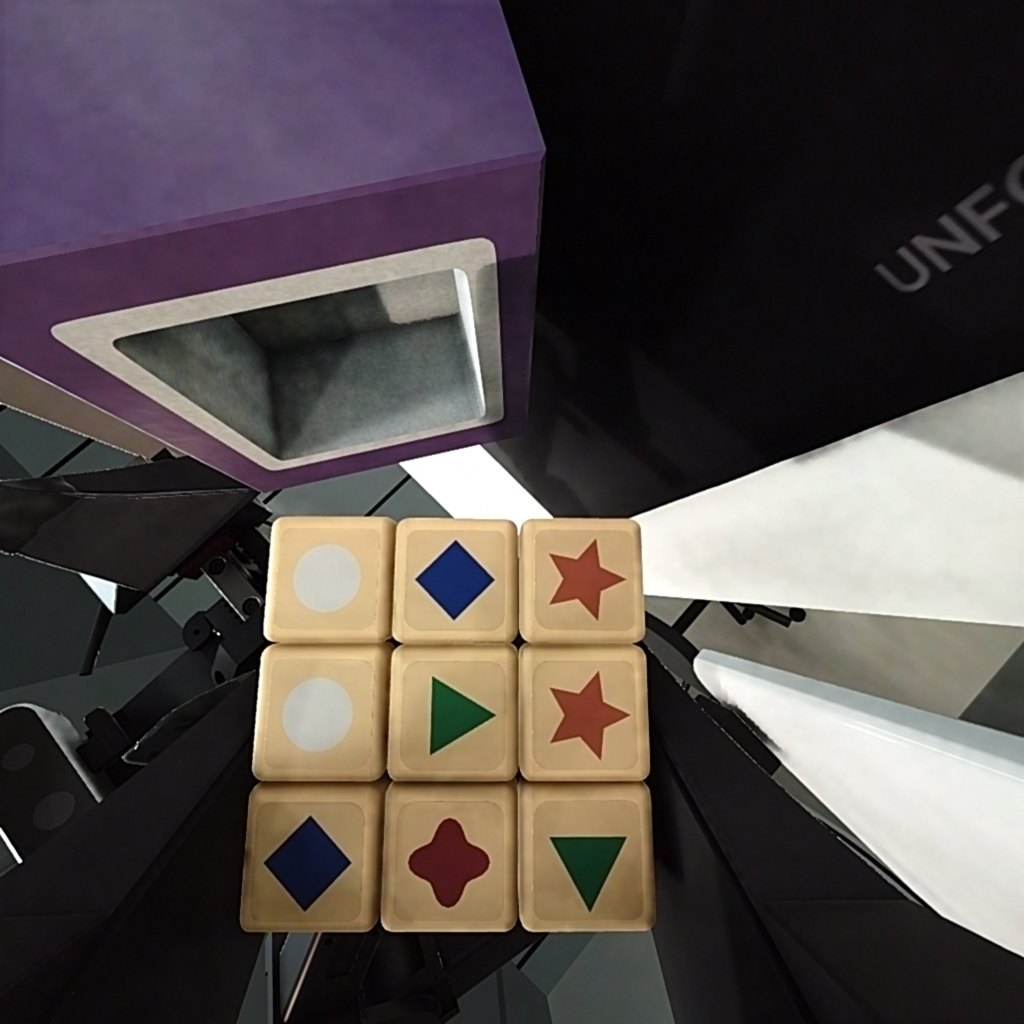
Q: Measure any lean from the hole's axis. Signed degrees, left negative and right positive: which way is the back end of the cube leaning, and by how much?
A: -12°
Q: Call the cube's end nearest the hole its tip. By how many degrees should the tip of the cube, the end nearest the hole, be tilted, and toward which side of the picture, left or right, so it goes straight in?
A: 12° to the left
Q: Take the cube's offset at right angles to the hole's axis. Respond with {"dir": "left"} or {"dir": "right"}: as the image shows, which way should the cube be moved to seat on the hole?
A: {"dir": "left"}
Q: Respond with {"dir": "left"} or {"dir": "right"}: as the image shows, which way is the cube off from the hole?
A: {"dir": "right"}
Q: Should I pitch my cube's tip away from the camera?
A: Yes.
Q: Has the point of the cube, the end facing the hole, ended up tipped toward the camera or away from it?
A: Toward the camera
